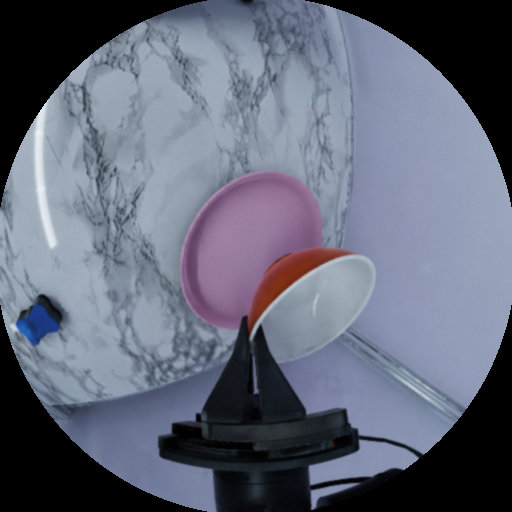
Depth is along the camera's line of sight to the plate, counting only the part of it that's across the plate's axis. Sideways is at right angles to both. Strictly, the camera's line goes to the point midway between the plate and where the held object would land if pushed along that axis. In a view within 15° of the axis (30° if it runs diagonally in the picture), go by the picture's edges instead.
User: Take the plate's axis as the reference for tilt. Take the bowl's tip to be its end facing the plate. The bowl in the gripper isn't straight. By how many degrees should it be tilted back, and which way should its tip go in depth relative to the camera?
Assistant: 8°, tip toward the camera
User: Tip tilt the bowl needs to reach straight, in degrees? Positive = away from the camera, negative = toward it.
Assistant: -8°
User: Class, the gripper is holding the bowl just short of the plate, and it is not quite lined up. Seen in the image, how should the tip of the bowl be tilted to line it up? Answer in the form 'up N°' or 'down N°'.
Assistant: down 13°
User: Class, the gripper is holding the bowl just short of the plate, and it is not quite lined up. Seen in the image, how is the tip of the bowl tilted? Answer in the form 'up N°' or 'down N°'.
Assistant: up 13°
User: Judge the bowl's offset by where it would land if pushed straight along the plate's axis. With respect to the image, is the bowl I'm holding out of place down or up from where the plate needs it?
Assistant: down
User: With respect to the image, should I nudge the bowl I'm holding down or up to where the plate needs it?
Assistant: up
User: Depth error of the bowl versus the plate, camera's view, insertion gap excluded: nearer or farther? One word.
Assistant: nearer
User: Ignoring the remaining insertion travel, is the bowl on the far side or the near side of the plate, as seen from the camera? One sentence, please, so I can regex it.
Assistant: It is on the near side.
